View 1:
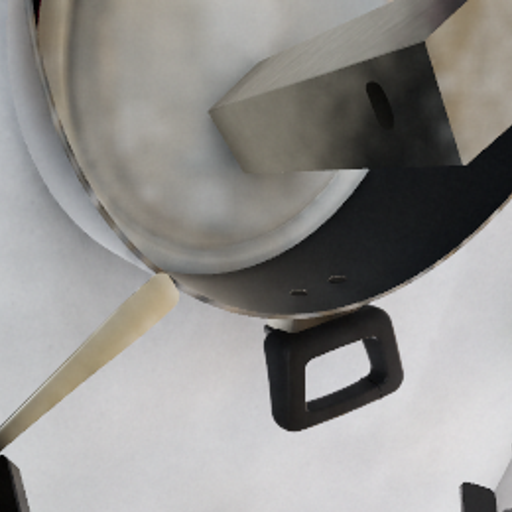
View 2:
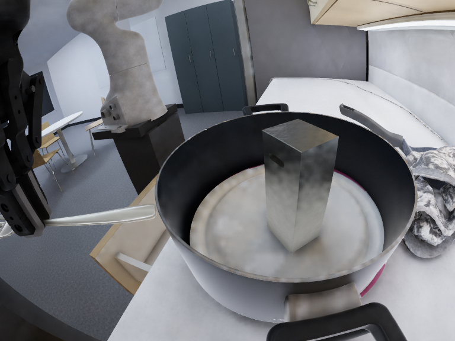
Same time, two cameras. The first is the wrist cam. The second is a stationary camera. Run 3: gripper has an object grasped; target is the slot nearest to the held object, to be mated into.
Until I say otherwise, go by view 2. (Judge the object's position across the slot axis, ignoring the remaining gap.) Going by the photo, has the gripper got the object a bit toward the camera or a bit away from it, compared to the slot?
A bit away from the camera, 4 mm.

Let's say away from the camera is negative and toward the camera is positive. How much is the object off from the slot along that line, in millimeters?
-4 mm

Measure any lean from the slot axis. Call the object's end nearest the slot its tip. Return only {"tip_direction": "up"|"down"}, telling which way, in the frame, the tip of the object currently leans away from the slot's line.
{"tip_direction": "down"}

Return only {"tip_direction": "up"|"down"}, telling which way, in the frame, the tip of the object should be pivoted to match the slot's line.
{"tip_direction": "up"}

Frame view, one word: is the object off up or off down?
down

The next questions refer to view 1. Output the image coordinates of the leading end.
x=172, y=284

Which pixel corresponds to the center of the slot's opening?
x=381, y=106

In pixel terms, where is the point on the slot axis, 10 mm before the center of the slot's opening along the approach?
x=357, y=128

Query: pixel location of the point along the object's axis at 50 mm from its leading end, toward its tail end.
x=67, y=380

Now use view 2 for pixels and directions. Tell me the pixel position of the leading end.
x=156, y=209

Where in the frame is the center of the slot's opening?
x=276, y=159

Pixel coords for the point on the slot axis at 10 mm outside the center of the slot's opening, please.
x=264, y=164

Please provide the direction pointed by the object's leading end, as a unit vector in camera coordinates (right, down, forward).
[0.95, -0.14, 0.29]

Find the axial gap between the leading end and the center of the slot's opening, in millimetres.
88 mm

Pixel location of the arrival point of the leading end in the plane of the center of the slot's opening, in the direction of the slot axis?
x=274, y=162

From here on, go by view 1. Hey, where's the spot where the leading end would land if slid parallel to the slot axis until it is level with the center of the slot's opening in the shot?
x=369, y=102

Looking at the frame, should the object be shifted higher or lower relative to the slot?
Lower

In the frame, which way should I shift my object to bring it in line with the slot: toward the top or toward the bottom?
bottom

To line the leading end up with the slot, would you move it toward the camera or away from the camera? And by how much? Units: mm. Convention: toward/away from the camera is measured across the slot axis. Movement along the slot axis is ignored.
toward, 2 mm

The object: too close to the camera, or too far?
Too far
